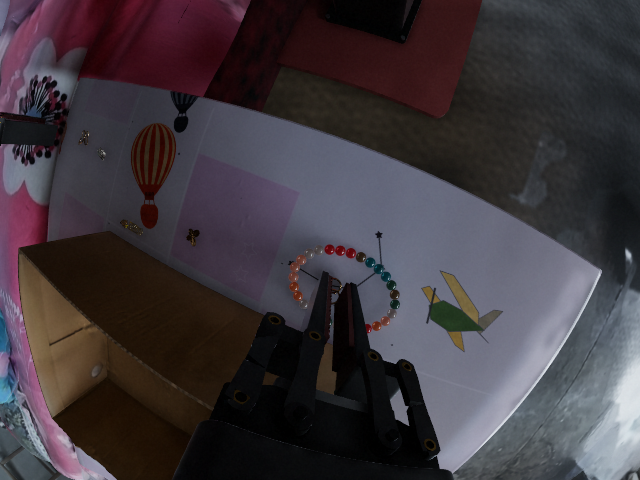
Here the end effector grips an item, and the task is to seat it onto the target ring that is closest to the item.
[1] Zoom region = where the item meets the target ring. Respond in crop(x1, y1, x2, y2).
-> crop(280, 250, 380, 350)
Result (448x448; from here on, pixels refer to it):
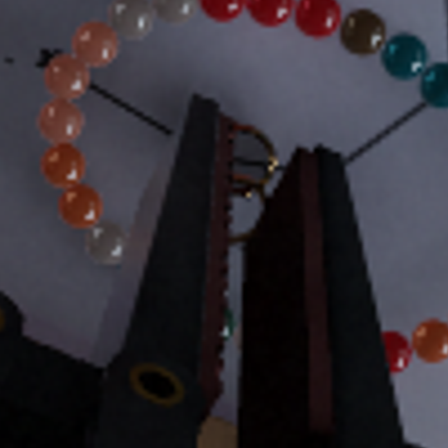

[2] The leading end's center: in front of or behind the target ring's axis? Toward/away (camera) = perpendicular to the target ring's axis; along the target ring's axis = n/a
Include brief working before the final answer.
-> Leading end at (228, 205), target ring at (238, 164)
Gap along the axis ≈ 11.3 mm
Pushed straight on, it lands at (237, 183)
Its miss has a component of 18.4 px away from the viewer
Scale that way ≈ 5.56 px/mm
Offset = 18.4 / 5.56 = 3.3 mm
Final answer: Behind

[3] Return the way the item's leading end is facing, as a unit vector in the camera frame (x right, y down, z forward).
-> [0.04, -0.29, 0.96]

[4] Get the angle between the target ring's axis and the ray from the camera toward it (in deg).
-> 19°
